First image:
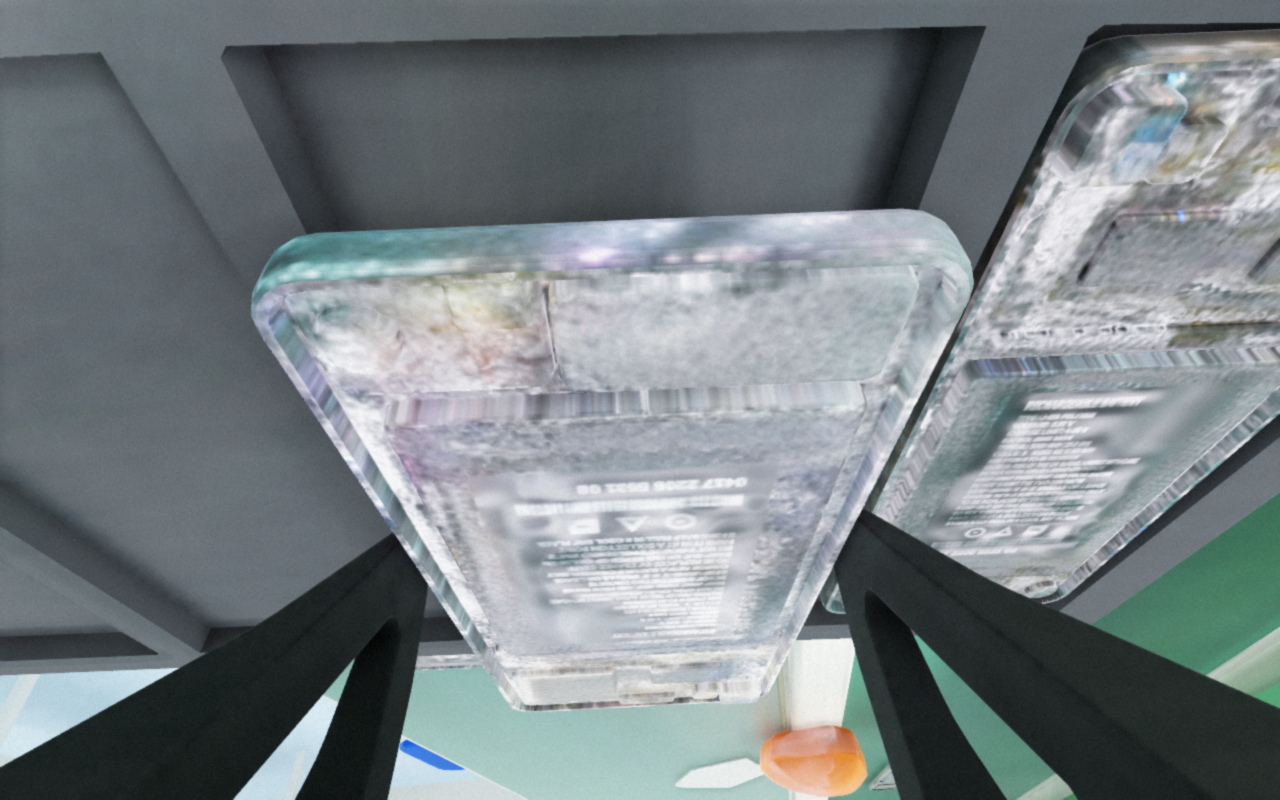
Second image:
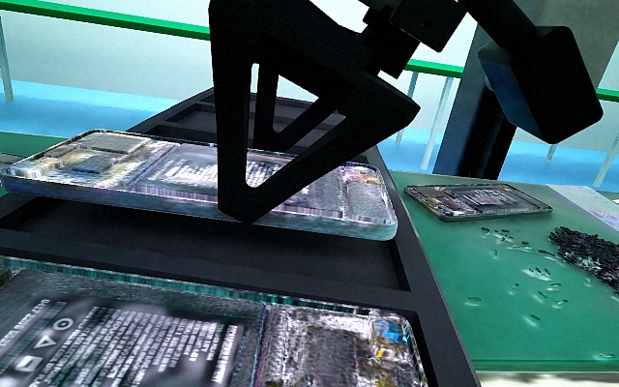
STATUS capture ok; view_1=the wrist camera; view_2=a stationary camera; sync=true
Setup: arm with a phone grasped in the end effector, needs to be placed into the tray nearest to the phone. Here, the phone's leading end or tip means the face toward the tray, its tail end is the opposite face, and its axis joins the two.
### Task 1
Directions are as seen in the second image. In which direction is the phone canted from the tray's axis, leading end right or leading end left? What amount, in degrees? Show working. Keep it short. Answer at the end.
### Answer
Leading end at [219, 182]
10 mm back along its center line: [220, 163]
If it were straight, that would be at [220, 164]
The difference has a component of 0.5 px left
At about 2.12 px/mm, that's 0.5 / 2.12 = 0.2 mm
Its tail end leans asin(0.2 / 10) = 1° that way, so its leading end points right
Final answer: 1° right

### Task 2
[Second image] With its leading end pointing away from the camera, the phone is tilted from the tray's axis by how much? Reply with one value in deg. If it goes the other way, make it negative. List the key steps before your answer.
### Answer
Leading end at [219, 182]
10 mm back along its center line: [220, 163]
If it were straight, that would be at [220, 164]
The difference has a component of 0.1 px farther from the camera
At about 0.75 px/mm, that's 0.1 / 0.75 = 0.1 mm
Its tail end leans asin(0.1 / 10) = 1° that way, so its leading end points closer to the camera
Final answer: -1

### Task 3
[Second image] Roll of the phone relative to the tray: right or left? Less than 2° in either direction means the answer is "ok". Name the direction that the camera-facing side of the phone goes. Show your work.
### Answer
Across its leading end, its midline runs from [52, 160] to [385, 204]
Matched to the tray, that would run from [53, 160] to [385, 205]
So it's rolled about 0°
Final answer: ok

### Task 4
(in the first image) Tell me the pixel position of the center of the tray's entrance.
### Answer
[625, 477]

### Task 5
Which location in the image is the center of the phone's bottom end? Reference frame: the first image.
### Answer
[632, 562]

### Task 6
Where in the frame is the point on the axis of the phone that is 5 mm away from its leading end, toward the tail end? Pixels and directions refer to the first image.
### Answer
[633, 586]

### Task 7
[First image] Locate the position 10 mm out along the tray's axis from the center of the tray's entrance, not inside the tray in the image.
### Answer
[627, 518]

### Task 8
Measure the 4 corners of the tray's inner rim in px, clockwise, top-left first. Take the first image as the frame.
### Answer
[216, 42], [981, 19], [764, 625], [500, 638]

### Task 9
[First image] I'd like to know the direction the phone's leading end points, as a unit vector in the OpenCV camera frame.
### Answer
[-0.05, -0.78, 0.63]

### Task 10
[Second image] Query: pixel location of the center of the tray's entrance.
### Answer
[225, 215]

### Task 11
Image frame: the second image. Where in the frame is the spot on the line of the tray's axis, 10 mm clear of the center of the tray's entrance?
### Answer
[226, 198]

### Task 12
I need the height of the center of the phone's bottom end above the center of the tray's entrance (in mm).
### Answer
18.1

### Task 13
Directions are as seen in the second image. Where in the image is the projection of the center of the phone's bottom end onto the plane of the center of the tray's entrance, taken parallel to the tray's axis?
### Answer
[217, 215]

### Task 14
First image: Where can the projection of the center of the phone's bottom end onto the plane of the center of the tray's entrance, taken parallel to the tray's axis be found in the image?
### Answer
[629, 486]

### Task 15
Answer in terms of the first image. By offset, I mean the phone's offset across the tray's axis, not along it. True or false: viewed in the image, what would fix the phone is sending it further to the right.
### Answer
False

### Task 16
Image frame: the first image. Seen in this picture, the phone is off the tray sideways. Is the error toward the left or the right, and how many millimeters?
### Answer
Toward the right, 0.7 mm
